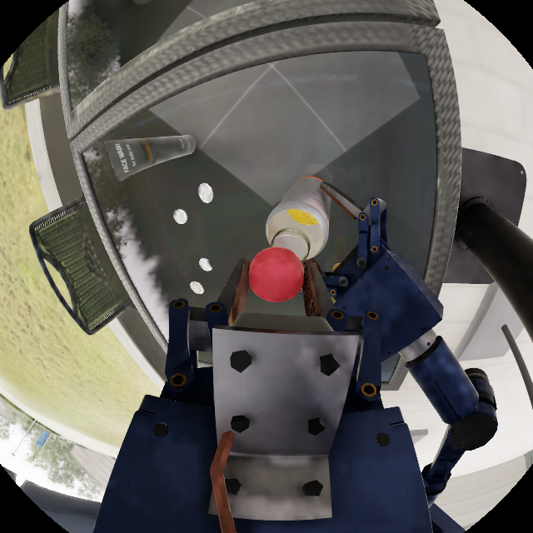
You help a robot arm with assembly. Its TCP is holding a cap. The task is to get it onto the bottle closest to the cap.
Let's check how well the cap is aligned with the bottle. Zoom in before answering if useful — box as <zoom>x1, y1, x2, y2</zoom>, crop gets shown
<zoom>220, 210, 320, 310</zoom>
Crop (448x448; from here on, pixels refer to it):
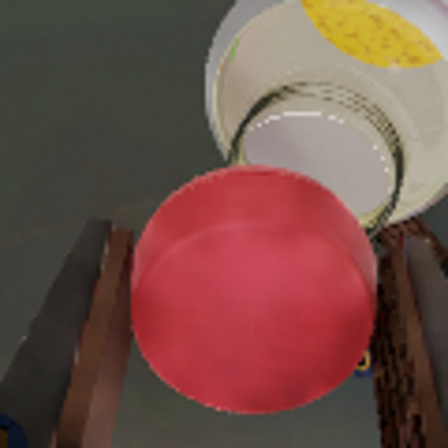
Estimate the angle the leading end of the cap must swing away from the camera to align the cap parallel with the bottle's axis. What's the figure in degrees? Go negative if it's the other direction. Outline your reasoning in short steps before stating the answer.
Leading end at (254, 261)
10 mm back along its center line: (253, 296)
If it were straight, that would be at (239, 295)
The difference has a component of 4.4 px nearer to the camera
At about 5.02 px/mm, that's 4.4 / 5.02 = 0.9 mm
Its rear end leans asin(0.9 / 10) = 5° that way, so its leading end points further from the camera
Final answer: -5
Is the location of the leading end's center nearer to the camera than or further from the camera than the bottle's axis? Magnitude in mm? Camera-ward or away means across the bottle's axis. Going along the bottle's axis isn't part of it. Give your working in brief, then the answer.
Leading end at (254, 261), bottle at (309, 185)
Gap along the axis ≈ 18.1 mm
Pushed straight on, it lands at (279, 207)
Its miss has a component of 32.1 px further from the camera
Scale that way ≈ 4.78 px/mm
Offset = 32.1 / 4.78 = 6.7 mm
Final answer: 6.7 mm further
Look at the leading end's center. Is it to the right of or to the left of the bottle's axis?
left
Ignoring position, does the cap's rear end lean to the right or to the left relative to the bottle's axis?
right
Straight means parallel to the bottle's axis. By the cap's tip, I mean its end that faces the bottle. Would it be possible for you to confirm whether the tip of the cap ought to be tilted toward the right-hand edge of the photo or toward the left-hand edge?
It ought to be tilted toward the right-hand edge.
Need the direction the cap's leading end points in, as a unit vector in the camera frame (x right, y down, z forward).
[0.05, -0.53, 0.84]
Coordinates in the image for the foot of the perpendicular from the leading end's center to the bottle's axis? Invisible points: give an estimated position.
(287, 238)
